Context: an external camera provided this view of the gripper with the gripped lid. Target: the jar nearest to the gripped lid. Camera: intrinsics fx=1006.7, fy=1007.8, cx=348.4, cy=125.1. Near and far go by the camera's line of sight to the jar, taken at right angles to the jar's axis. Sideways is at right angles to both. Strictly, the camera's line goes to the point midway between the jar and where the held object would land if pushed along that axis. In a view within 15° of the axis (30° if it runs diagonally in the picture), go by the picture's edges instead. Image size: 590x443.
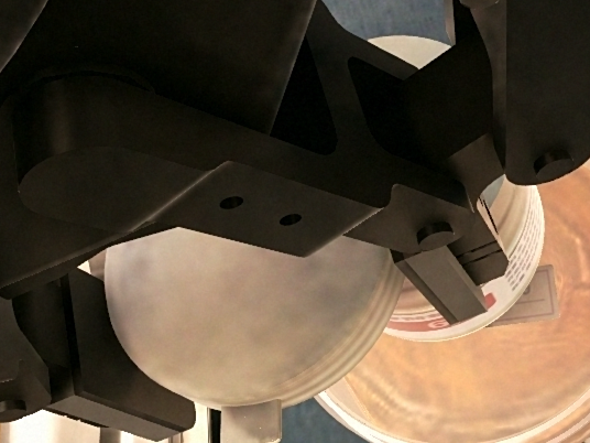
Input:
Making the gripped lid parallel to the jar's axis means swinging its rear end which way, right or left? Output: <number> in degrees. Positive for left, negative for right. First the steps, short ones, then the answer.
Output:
Leading end at (265, 261)
10 mm back along its center line: (240, 240)
If it were straight, that would be at (242, 240)
The difference has a component of 1.4 px left
At about 6.12 px/mm, that's 1.4 / 6.12 = 0.2 mm
Its rear end leans asin(0.2 / 10) = 1° that way, so its leading end points right
Answer: -1
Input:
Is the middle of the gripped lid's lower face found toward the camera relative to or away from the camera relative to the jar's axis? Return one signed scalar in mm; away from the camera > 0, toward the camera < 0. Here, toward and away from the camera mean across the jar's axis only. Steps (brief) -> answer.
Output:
Leading end at (265, 261), jar at (378, 149)
Gap along the axis ≈ 4.4 mm
Pushed straight on, it lands at (274, 269)
Its miss has a component of 24.1 px toward the camera
Scale that way ≈ 4.84 px/mm
Offset = 24.1 / 4.84 = 5.0 mm
Answer: -5.0
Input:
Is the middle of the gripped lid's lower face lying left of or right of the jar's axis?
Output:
Left
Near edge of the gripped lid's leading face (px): (350, 373)
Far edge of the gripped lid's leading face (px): (192, 166)
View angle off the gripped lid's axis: 32 deg
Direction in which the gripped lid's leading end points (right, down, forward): [0.33, 0.45, 0.83]
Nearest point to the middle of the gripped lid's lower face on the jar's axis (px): (371, 138)
